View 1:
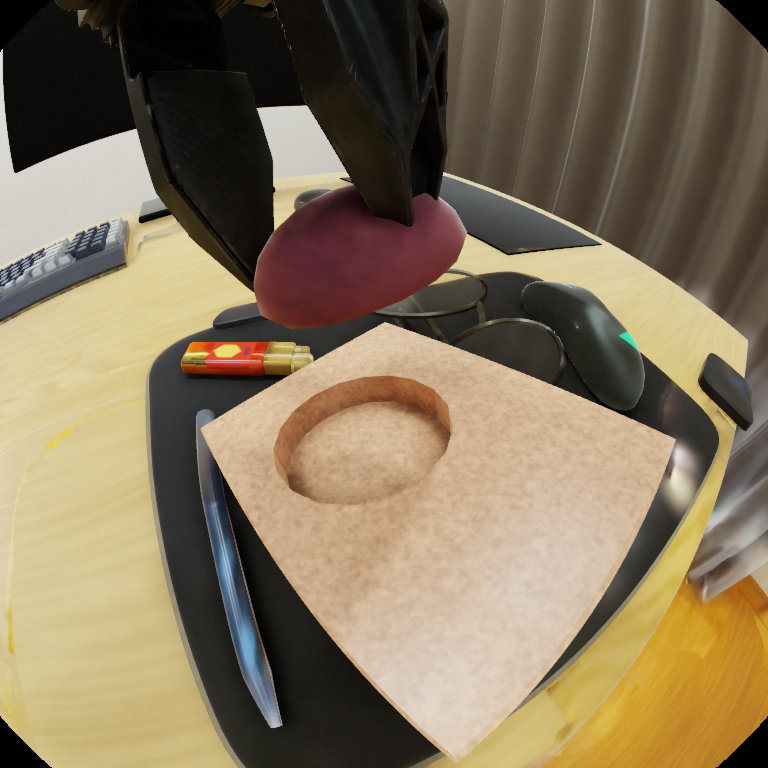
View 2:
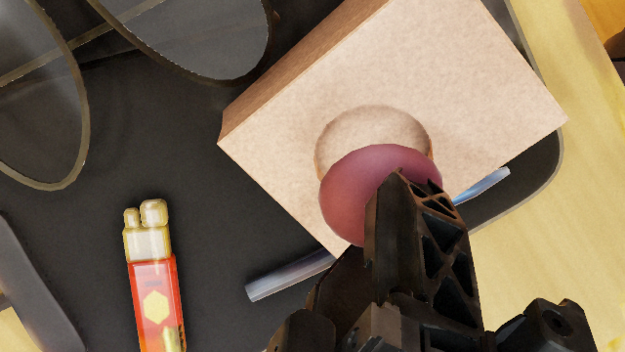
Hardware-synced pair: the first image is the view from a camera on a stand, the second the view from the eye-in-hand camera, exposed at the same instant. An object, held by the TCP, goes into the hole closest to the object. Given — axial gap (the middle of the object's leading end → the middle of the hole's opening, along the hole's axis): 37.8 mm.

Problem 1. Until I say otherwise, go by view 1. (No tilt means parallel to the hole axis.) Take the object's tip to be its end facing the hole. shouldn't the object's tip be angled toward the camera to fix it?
yes
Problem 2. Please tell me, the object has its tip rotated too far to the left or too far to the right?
Too far to the right.
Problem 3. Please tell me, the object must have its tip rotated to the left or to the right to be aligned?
To the left.
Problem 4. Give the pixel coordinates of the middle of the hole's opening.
[359, 429]
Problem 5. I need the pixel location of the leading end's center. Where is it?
[362, 270]
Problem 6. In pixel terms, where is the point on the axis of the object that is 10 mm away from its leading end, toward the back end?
[342, 221]
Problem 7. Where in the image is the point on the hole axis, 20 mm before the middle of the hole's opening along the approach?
[338, 359]
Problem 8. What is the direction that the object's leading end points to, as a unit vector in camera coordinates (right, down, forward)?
[0.32, 0.73, 0.60]
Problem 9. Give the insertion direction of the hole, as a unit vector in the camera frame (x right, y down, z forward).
[0.18, 0.80, 0.57]
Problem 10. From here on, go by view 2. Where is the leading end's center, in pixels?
[379, 190]
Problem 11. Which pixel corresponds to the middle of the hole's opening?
[373, 159]
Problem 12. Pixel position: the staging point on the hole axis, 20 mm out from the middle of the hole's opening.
[376, 186]
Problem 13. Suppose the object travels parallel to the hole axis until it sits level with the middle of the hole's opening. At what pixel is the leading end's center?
[373, 137]
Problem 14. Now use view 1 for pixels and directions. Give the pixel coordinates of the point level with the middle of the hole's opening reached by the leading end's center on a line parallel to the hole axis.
[396, 423]
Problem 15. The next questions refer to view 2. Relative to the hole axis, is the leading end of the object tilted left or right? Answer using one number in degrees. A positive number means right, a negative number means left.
-3
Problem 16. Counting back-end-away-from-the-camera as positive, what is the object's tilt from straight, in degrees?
9 degrees
